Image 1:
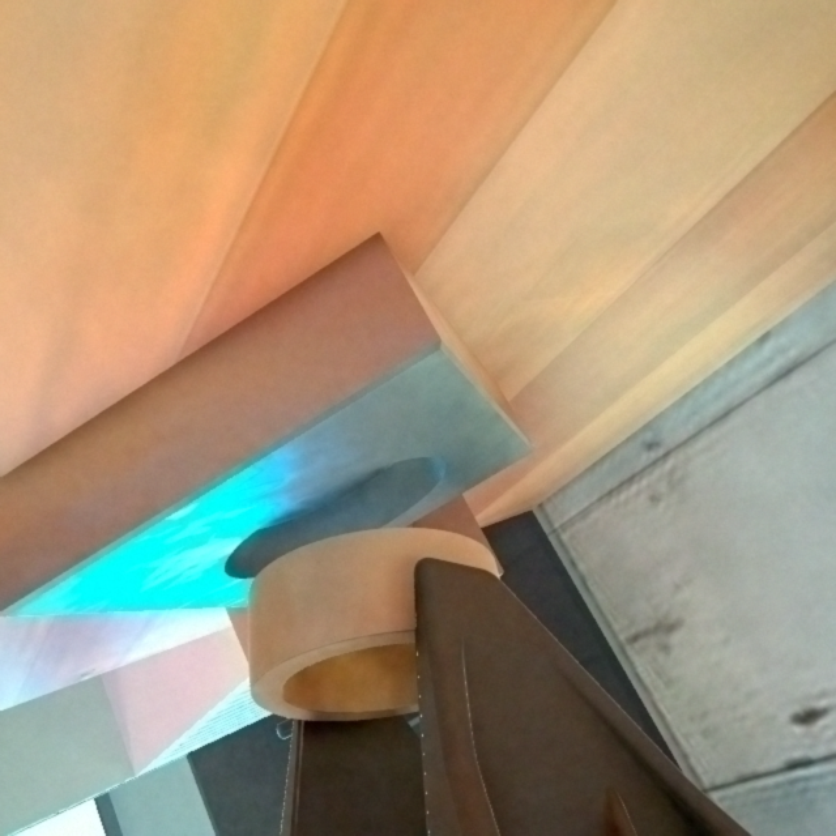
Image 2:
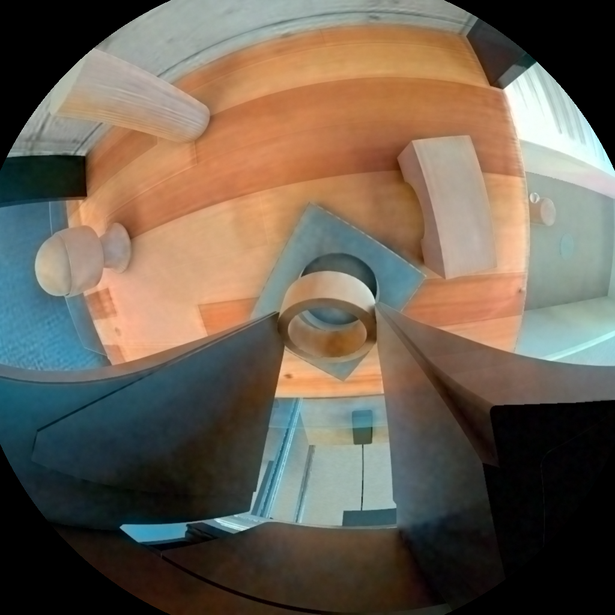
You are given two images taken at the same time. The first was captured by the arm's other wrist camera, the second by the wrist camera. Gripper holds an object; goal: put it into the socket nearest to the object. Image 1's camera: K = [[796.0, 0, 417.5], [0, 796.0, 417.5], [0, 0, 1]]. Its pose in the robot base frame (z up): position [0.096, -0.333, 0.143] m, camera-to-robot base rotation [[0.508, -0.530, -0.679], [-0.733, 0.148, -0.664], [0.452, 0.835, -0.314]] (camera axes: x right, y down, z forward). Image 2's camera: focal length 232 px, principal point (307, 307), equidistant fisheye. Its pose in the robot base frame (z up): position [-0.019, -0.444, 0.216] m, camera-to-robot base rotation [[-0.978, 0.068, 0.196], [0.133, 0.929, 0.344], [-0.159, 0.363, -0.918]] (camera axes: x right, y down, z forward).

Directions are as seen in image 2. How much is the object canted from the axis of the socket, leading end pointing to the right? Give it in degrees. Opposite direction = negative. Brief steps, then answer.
Leading end at (329, 308)
10 mm back along its center line: (327, 325)
If it were straight, that would be at (327, 317)
The difference has a component of 1.6 px to the right
At about 2.52 px/mm, that's 1.6 / 2.52 = 0.6 mm
Its back end leans asin(0.6 / 10) = 3° that way, so its leading end points to the left
Answer: -3

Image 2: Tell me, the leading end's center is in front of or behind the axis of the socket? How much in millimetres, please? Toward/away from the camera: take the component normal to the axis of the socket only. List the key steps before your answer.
Image 2: leading end at (329, 308), socket at (337, 294)
Image 1: leading end at (374, 586), socket at (339, 520)
Let g be the gap along the axis, d the offset away from image 2's camera, and s the offset to the right in image 2
s ≈ -2.6 mm
In image 2 it looks 6.3 mm out along the axis: 0.31 g + 0.95 d + 0.03 s = 6.3
In image 1 it looks 11.9 mm out along the axis: 0.97 g - 0.19 d + 0.16 s = 11.9
Solving: g = 13.2 mm, d = 2.4 mm
Answer: 2.4 mm behind

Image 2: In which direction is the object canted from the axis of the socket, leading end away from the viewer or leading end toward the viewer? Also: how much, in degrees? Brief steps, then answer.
Leading end at (329, 308)
10 mm back along its center line: (327, 325)
If it were straight, that would be at (327, 317)
The difference has a component of 8.8 px away from the viewer
At about 2.28 px/mm, that's 8.8 / 2.28 = 3.9 mm
Its back end leans asin(3.9 / 10) = 23° that way, so its leading end points toward the viewer
Answer: 23° toward

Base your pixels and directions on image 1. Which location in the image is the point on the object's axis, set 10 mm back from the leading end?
(381, 647)

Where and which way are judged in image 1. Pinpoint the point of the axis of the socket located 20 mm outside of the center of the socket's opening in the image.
(391, 629)

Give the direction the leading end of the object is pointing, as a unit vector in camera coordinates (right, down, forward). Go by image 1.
[-0.15, -0.81, 0.57]

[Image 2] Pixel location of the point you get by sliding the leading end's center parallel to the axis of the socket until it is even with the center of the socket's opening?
(331, 298)

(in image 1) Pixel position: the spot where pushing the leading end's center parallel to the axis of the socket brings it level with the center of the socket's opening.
(339, 514)

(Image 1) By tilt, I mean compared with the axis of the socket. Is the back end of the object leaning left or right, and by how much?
Left, 17°

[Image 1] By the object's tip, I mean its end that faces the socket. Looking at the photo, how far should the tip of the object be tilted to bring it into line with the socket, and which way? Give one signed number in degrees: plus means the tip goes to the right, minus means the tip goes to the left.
-17°

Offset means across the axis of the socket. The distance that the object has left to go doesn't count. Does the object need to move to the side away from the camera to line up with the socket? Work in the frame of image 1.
Yes

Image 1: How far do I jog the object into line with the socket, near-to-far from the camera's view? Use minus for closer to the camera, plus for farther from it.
+3.4 mm
